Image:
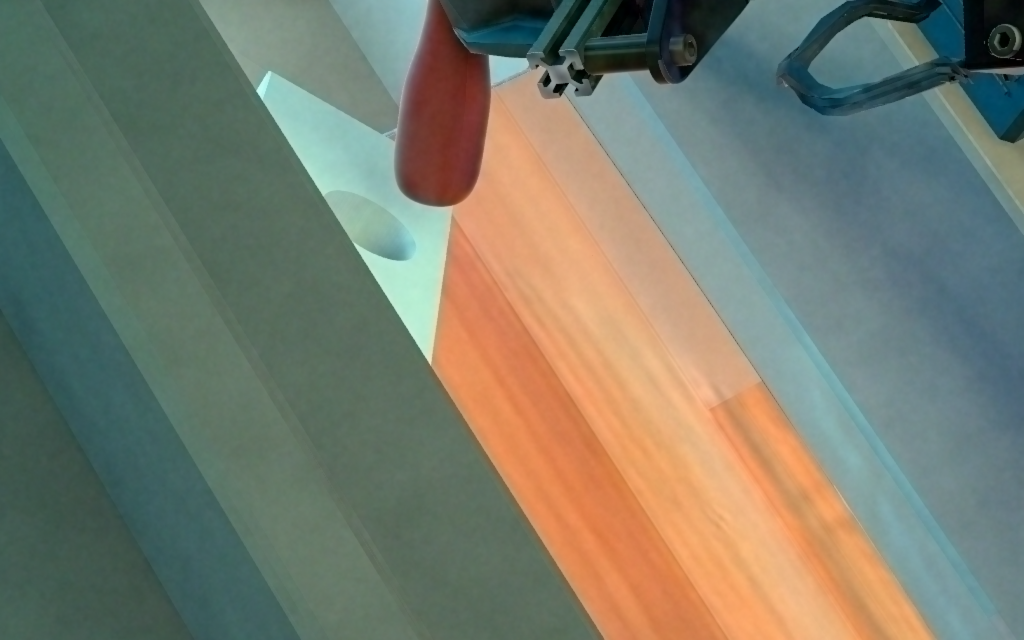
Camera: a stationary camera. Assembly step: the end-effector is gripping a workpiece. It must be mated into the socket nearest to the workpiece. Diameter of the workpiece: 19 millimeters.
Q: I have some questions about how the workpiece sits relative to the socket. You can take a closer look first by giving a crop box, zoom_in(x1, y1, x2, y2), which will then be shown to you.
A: zoom_in(200, 0, 630, 430)
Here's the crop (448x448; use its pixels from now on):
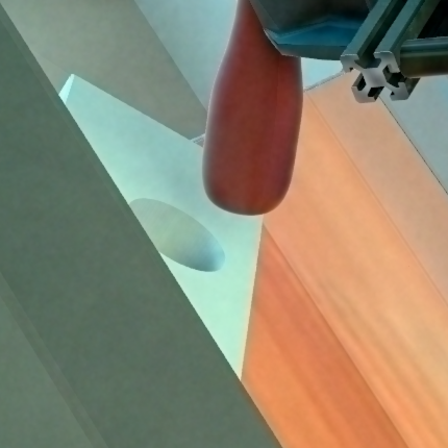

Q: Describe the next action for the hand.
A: Tilt the workpiece's tail end 22° right and 9° to the far side, pivoting on its leading end. Shift the workpiece 7 mm left and 4 mm to the near side. Then slide it straight in.

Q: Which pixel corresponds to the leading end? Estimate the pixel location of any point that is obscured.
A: (242,198)

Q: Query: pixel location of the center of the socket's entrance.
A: (176,234)

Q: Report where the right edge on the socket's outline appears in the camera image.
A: (224,265)

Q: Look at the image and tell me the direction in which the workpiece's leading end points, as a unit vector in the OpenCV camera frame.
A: [-0.14, 0.84, 0.53]

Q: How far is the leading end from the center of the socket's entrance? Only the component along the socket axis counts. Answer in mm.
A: 13 mm

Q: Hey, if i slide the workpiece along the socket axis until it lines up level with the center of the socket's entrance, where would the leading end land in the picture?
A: (211,246)

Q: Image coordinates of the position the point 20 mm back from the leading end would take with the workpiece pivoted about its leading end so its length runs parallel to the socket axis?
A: (292,123)
